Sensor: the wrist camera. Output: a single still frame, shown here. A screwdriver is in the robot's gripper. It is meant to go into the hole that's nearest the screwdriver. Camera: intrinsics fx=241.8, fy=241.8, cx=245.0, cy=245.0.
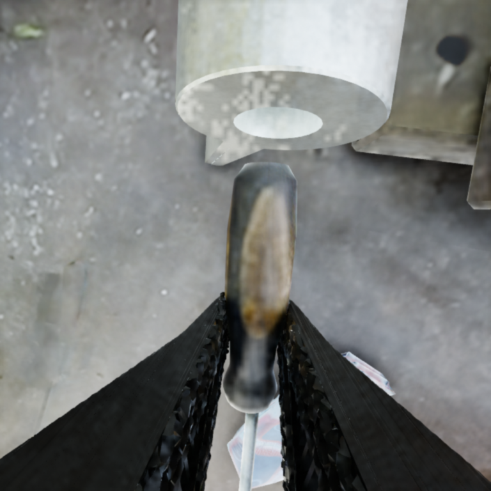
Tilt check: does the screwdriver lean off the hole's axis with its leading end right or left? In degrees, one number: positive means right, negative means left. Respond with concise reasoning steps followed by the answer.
Leading end at (267, 162)
50 mm back along its center line: (255, 305)
If it were straight, that would be at (254, 305)
The difference has a component of 0.7 px right
At about 2.75 px/mm, that's 0.7 / 2.75 = 0.3 mm
Its back end leans asin(0.3 / 50) = 0° that way
Final answer: 0

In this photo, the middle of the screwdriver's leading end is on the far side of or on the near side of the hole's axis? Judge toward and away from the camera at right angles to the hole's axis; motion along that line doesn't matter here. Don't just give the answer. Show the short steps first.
Leading end at (267, 162), hole at (277, 125)
Gap along the axis ≈ 9.7 mm
Pushed straight in, it lands at (269, 131)
Its miss has a component of 6.8 px to the far side
Scale that way ≈ 1.07 px/mm
Offset = 6.8 / 1.07 = 6.4 mm
Final answer: far side

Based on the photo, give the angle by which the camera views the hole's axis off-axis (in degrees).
72

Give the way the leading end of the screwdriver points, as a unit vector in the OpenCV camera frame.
[0.07, -0.99, -0.15]

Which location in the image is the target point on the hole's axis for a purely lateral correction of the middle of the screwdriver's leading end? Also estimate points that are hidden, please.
(274, 159)

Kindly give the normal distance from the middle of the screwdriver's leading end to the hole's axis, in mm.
6.7
